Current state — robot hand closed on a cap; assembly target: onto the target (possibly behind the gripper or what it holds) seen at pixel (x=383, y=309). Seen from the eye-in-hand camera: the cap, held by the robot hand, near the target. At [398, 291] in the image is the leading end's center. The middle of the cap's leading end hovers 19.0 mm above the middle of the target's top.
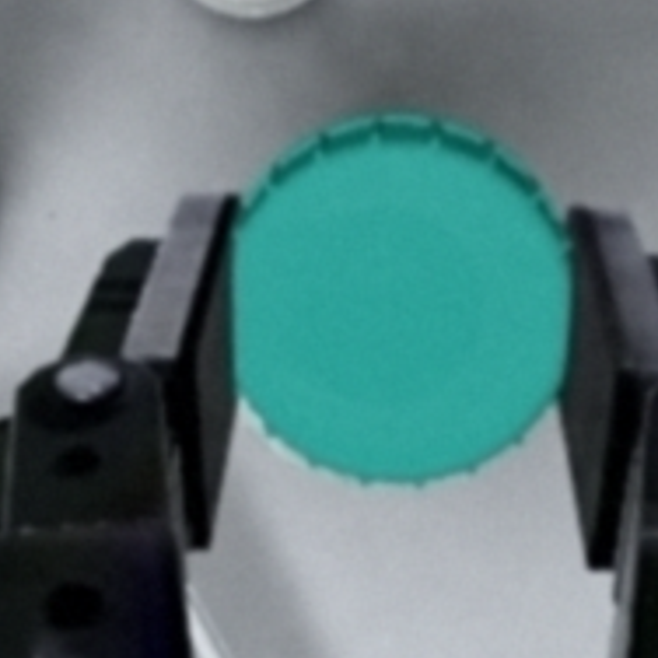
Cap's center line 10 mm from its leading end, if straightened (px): [409, 292]
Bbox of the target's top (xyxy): [201, 129, 561, 490]
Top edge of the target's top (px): [384, 125]
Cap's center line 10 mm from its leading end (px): [398, 319]
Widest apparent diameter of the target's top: 365 px
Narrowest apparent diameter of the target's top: 357 px
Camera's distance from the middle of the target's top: 16.2 cm
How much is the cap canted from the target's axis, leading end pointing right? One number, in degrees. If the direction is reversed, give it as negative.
6.3
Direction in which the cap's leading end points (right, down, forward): [-0.05, -0.27, 0.96]
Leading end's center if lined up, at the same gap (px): [401, 313]
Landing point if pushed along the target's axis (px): [381, 290]
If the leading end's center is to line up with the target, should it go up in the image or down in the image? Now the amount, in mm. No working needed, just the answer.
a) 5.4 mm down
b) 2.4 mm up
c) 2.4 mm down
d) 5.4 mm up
c
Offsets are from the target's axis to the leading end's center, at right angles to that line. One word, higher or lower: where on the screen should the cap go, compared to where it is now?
lower
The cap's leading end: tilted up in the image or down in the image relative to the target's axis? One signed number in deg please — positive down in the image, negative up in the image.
-16.5
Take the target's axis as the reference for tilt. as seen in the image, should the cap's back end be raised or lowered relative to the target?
it should be raised.
